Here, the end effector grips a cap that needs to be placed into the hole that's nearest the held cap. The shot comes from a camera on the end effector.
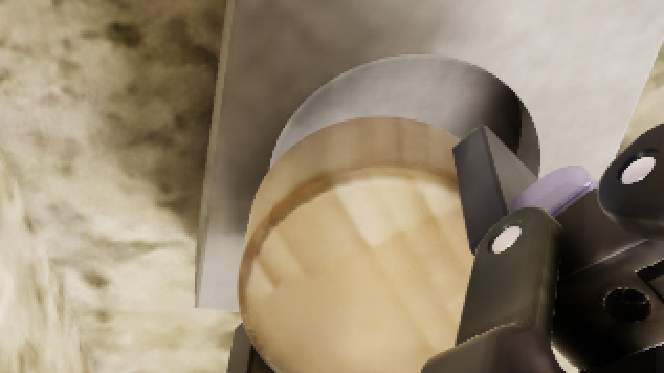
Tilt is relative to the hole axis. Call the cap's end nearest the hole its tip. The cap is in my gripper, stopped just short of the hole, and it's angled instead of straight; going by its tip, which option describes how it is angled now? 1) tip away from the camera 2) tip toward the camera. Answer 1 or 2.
1
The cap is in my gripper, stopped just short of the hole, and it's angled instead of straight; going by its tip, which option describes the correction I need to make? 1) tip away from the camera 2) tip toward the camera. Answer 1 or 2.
2
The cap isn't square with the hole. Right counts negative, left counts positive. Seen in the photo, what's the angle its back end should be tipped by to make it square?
-5°
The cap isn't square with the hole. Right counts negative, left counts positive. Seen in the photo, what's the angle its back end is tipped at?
5°
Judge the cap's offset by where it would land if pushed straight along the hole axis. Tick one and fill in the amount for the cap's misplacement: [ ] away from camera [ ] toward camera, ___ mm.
Away from camera, 3.9 mm
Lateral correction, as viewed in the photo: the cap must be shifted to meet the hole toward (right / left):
Right
